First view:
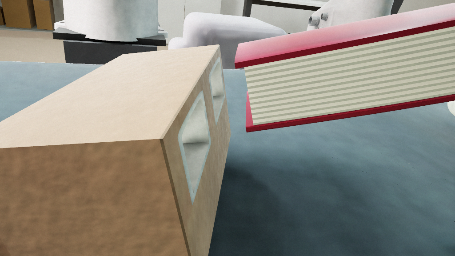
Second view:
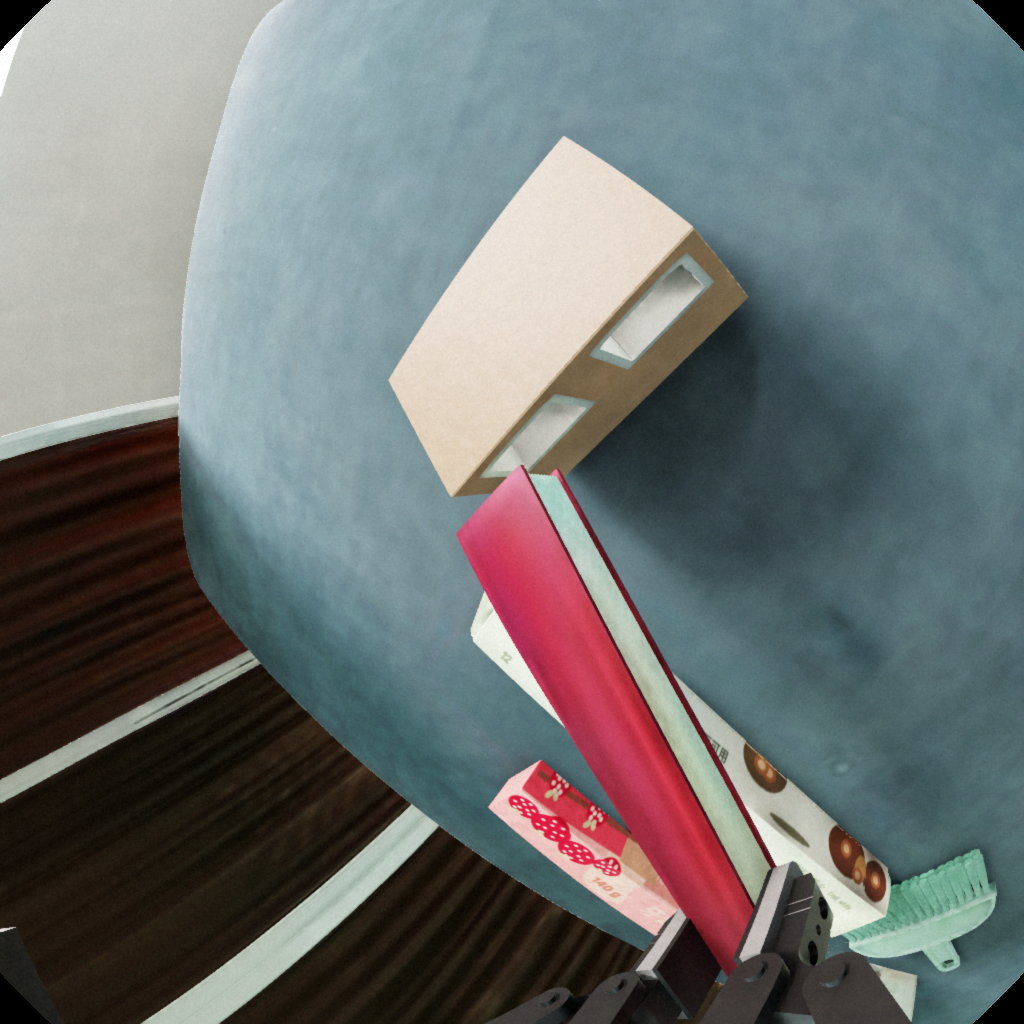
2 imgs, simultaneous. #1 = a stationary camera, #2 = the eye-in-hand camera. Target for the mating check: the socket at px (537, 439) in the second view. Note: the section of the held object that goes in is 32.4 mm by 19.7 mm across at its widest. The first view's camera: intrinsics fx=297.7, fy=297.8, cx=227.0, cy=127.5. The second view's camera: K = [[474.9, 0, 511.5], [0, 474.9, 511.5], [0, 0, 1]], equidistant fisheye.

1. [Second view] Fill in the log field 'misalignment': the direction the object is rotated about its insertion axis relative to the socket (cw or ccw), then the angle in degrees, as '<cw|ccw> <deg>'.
cw 3
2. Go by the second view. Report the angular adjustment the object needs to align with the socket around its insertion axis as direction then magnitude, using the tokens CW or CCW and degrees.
CCW 3
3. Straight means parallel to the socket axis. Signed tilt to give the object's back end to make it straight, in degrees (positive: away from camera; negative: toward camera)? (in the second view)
+5°
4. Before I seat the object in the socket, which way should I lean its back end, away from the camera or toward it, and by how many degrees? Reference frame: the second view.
Away from the camera, by 5 degrees.
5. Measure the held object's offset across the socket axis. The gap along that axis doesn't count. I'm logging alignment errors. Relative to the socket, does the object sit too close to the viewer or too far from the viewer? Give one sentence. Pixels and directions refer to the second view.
It sits too close to the viewer.
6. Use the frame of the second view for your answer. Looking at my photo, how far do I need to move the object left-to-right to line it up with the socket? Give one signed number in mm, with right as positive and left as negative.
+19.0 mm
